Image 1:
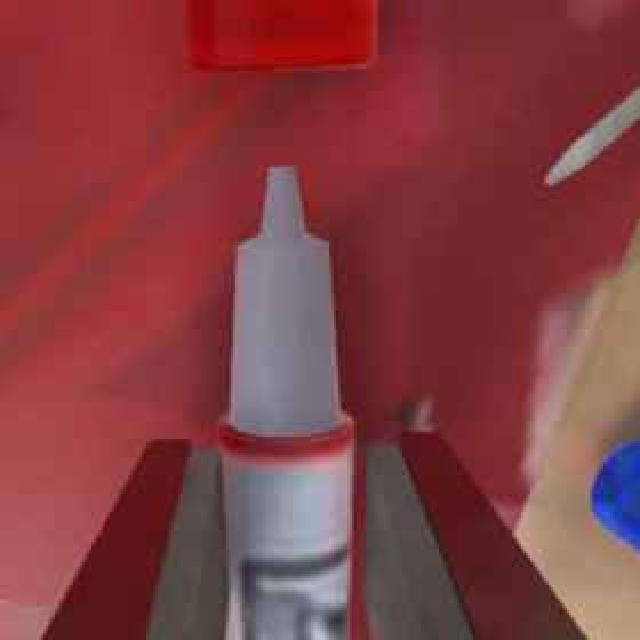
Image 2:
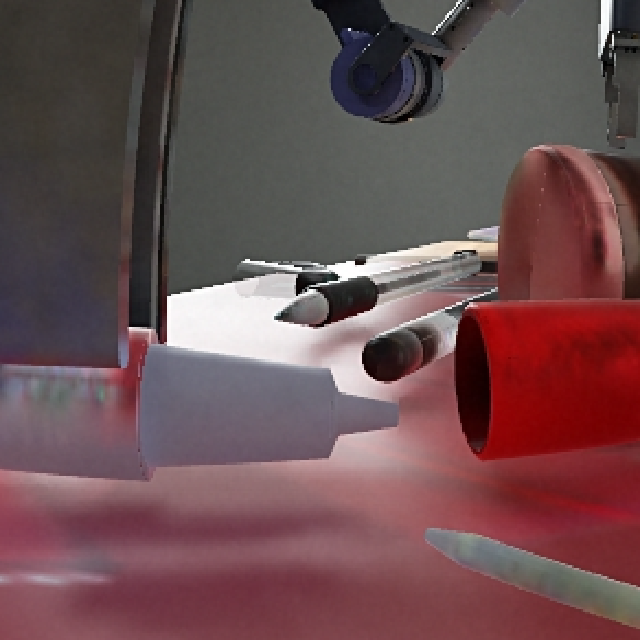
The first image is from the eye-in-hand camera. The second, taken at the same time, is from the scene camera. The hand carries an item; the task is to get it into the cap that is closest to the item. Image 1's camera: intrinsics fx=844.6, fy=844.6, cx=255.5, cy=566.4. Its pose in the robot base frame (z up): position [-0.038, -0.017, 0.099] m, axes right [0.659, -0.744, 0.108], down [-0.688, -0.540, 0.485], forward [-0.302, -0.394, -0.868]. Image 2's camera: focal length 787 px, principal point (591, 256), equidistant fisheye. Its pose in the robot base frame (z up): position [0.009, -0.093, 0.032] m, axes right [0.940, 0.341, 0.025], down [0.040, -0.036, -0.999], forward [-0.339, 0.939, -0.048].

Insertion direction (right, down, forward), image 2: [0.92, -0.01, 0.40]
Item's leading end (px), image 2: (397, 415)
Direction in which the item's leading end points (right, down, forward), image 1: [-0.01, -0.90, -0.43]
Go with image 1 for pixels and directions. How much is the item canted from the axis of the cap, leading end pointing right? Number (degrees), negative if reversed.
+1
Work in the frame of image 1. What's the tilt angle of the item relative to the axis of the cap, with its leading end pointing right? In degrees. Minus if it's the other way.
+1
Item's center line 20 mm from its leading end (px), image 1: (282, 379)
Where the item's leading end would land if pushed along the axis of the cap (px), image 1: (280, 70)
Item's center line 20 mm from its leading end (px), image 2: (194, 407)
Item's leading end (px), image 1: (282, 166)
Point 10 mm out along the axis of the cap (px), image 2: (373, 388)
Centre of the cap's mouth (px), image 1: (281, 70)
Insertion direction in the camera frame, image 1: [-0.04, -0.86, -0.51]
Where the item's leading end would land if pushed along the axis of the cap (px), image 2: (472, 409)
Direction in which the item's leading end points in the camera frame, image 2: [0.92, 0.07, 0.38]
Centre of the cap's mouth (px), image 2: (471, 382)
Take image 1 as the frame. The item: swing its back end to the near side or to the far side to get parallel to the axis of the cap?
Far side
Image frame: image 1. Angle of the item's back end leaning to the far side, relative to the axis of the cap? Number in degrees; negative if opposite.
-5
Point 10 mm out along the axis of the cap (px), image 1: (283, 196)
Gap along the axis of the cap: 8 mm
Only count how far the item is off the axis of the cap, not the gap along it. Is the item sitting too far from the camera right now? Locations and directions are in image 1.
Yes
